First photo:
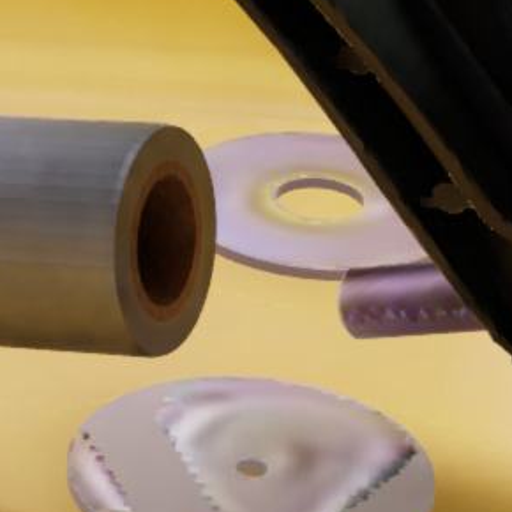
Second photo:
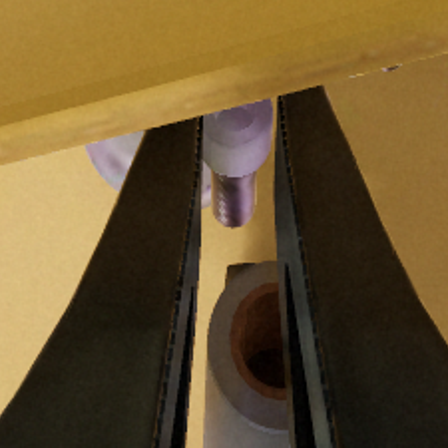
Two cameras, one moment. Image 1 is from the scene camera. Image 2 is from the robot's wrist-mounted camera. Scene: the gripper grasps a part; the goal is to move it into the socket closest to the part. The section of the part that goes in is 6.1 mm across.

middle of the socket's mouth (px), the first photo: (166, 240)
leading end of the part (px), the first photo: (350, 303)
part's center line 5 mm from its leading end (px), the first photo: (404, 299)
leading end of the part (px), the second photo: (233, 205)
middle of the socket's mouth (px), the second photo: (279, 337)
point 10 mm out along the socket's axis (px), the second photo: (284, 290)
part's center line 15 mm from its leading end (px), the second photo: (234, 144)
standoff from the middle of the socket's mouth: 12.3 mm
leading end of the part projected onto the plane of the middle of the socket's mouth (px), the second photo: (230, 262)
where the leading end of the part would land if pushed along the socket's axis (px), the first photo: (217, 294)
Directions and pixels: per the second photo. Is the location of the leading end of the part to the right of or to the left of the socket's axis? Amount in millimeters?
left, 7.6 mm
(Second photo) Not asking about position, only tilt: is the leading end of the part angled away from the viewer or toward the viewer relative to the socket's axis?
away
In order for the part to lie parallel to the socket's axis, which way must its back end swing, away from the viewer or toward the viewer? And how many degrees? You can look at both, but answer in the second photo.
away, 8°
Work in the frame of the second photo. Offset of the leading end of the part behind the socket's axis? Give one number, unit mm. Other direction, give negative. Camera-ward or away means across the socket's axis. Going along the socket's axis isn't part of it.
8.5
